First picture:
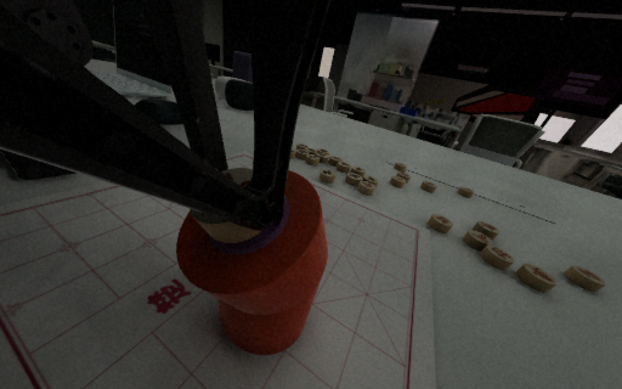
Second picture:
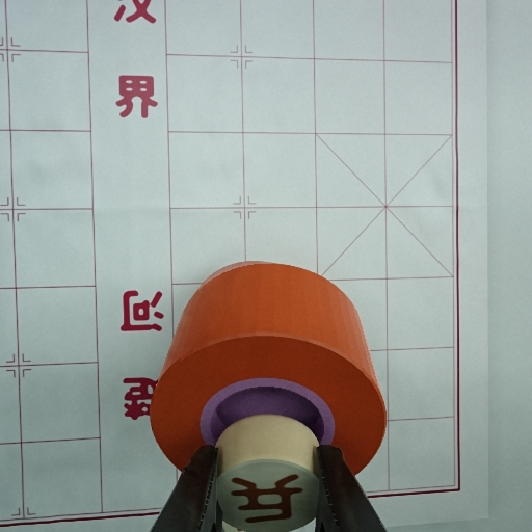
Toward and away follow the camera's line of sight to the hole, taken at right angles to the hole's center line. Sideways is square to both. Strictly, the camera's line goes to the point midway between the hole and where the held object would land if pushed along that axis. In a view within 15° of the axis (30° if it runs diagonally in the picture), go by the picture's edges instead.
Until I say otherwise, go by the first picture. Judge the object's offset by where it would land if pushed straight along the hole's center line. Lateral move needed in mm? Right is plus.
2.2 mm
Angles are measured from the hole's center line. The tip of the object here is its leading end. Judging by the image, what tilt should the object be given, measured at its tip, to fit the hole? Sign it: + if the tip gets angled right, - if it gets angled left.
2°
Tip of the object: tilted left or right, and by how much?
Left by 2°
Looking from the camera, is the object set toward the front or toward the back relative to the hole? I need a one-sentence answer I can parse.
It is set toward the front.
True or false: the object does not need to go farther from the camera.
False
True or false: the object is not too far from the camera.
True
